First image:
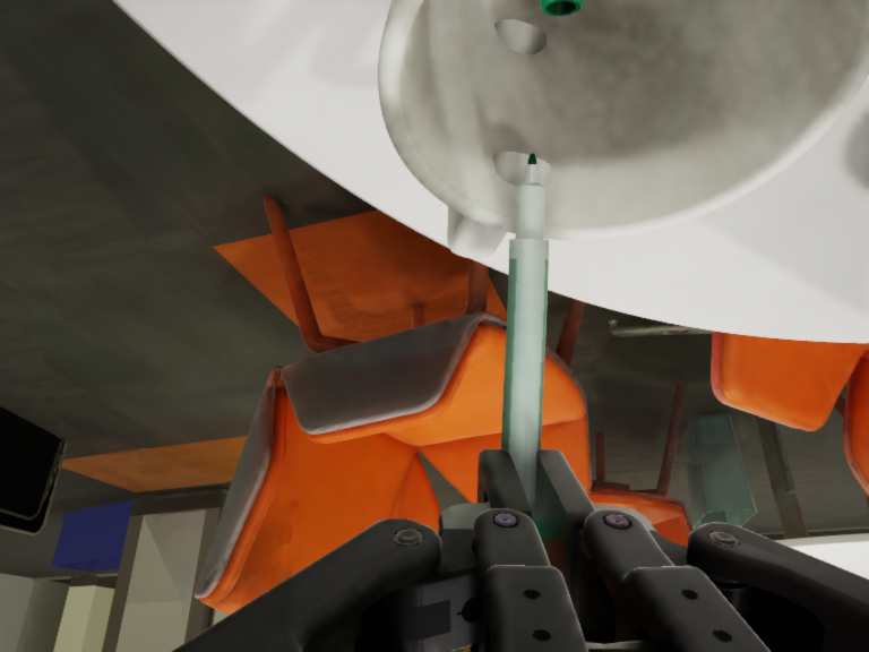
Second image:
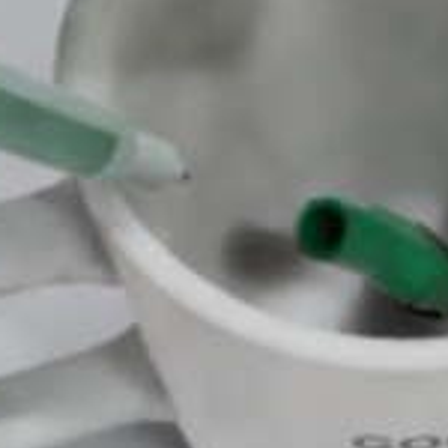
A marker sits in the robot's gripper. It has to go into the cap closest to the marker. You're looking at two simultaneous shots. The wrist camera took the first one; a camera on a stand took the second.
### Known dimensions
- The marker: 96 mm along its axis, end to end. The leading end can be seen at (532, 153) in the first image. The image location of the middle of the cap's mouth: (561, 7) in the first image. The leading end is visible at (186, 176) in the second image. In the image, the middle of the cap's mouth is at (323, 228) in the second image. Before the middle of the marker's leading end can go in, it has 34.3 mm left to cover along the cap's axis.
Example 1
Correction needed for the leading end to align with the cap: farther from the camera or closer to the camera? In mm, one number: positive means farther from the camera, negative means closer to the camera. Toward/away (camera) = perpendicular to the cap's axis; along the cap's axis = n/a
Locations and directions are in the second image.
-6.0
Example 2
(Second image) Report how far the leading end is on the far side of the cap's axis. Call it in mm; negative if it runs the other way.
6.0
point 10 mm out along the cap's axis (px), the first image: (559, 50)
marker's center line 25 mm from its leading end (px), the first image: (528, 254)
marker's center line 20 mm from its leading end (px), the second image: (111, 148)
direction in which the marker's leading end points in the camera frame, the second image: [0.37, 0.13, 0.92]
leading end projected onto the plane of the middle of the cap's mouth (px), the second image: (290, 217)
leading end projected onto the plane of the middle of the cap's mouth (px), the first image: (536, 11)
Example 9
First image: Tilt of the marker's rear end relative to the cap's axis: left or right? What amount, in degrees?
1° left
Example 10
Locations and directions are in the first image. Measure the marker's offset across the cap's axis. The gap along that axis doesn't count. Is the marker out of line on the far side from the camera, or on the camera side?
On the far side from the camera, 1.4 mm.
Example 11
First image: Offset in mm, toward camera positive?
-1.4 mm
